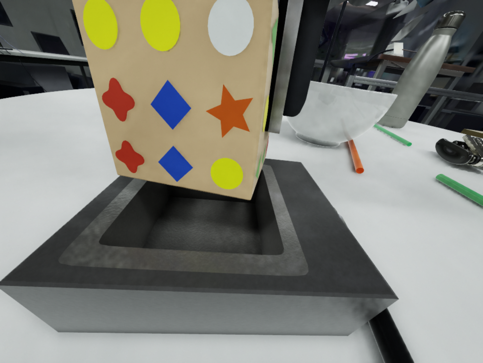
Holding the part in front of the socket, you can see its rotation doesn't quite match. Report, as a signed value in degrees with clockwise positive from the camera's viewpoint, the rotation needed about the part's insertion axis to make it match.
-15 degrees
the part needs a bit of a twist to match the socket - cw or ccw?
ccw
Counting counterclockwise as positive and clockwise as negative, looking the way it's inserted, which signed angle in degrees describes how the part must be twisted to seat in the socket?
15°
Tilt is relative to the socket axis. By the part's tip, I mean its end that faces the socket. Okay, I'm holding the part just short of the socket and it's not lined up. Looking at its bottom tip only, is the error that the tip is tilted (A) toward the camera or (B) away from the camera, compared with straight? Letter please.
A
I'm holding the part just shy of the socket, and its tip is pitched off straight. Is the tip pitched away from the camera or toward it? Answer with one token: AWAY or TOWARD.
TOWARD
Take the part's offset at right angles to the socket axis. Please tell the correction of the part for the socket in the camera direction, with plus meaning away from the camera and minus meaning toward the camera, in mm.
-14 mm
